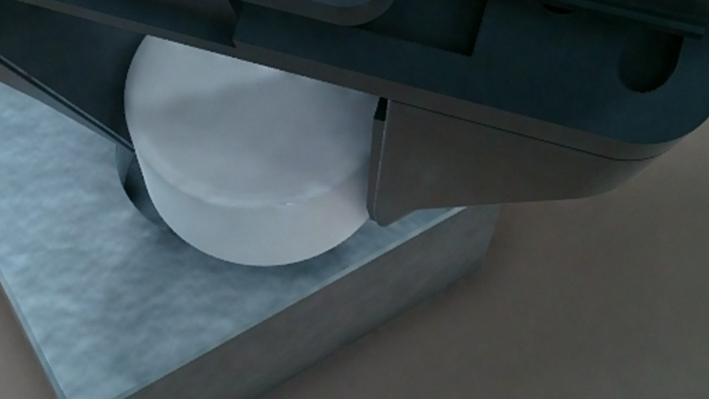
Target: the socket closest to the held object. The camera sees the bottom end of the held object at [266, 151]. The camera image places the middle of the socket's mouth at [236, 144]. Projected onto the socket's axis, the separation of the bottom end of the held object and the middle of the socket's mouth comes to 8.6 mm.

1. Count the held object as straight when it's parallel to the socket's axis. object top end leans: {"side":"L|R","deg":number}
{"side":"L","deg":3}
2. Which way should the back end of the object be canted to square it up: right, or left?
It should be canted right.
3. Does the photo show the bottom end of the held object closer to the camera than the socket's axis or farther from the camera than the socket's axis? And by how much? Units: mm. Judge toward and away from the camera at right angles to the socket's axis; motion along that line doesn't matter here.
closer, 8.1 mm
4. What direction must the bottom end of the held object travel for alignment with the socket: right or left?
left
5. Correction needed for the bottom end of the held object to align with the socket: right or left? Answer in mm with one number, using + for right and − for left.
-4.9
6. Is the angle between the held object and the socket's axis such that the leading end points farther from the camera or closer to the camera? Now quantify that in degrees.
farther, 8°
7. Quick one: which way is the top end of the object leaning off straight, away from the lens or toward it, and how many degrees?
Toward the lens, 8°
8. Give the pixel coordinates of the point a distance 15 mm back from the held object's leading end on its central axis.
[260, 100]
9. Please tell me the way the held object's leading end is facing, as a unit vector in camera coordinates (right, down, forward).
[0.08, 0.50, 0.86]
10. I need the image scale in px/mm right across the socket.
5.9
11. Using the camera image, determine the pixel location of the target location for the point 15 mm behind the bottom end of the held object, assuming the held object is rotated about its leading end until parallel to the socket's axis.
[265, 89]
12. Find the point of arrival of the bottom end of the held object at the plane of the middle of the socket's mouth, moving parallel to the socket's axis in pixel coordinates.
[266, 182]
